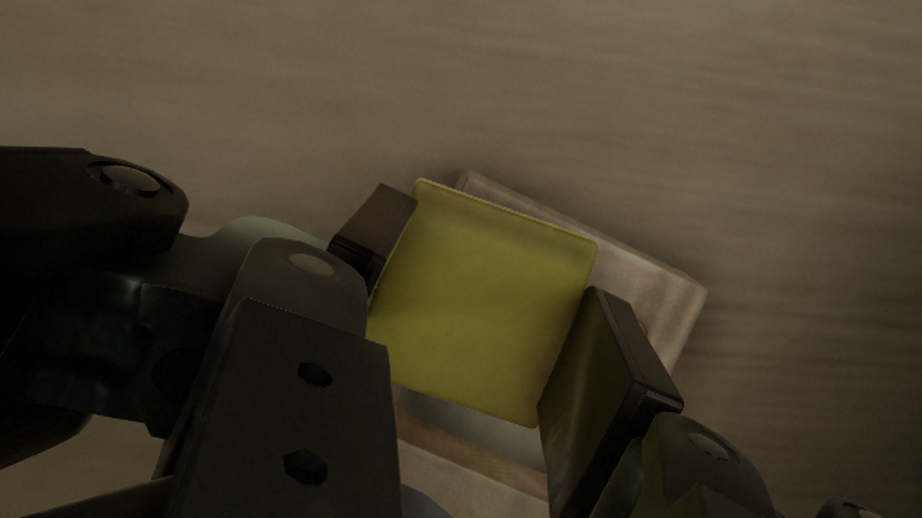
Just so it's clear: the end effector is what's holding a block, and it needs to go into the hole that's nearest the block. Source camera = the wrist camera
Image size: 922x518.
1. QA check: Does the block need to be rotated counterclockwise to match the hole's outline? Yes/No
No
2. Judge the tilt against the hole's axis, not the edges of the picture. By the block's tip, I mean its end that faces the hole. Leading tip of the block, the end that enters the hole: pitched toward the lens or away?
Away
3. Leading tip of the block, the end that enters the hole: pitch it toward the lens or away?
Toward the lens
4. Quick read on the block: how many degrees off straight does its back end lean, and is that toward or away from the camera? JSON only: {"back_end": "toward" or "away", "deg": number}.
{"back_end": "toward", "deg": 4.6}
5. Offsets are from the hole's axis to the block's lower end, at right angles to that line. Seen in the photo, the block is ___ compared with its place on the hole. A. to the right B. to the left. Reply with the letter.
B
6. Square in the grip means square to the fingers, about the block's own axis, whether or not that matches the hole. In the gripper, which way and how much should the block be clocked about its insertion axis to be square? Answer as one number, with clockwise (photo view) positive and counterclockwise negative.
6.2°
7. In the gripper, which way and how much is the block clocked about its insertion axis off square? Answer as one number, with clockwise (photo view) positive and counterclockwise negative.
-6.2°
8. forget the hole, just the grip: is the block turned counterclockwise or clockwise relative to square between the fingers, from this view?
counterclockwise
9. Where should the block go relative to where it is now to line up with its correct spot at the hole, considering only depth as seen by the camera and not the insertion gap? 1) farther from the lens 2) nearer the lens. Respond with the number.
1
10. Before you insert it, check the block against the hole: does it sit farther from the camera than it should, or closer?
Closer
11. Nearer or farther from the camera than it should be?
nearer
